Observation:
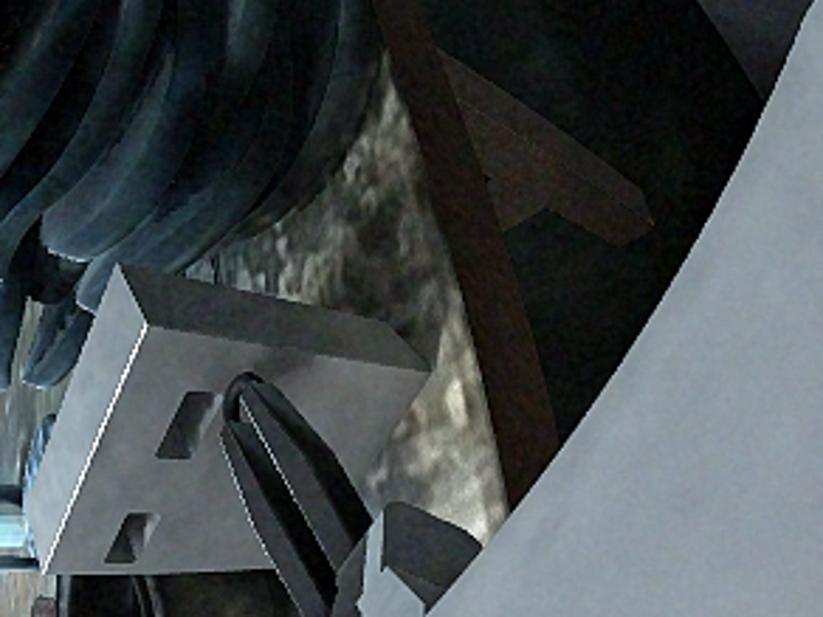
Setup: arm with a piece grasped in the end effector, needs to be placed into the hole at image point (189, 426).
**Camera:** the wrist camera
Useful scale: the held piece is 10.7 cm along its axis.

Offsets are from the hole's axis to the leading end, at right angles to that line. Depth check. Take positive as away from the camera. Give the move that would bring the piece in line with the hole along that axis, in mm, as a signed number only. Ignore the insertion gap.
+7.1
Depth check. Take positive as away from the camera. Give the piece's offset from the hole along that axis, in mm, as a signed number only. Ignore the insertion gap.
-7.1
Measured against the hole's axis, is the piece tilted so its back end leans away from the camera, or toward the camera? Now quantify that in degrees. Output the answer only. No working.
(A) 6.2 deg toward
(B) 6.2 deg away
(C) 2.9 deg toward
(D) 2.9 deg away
C
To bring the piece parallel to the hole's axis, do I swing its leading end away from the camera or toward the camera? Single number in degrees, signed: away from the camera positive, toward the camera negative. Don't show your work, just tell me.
-2.9
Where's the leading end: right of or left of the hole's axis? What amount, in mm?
13.6 mm right
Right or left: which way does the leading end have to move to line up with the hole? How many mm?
13.6 mm left
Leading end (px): (232, 384)
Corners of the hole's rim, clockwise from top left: (186, 389), (225, 394), (190, 460), (153, 457)
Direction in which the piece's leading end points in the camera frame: [-0.36, -0.51, 0.78]
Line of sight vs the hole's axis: 47.6 deg
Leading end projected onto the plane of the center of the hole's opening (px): (230, 380)
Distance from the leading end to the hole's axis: 15.3 mm
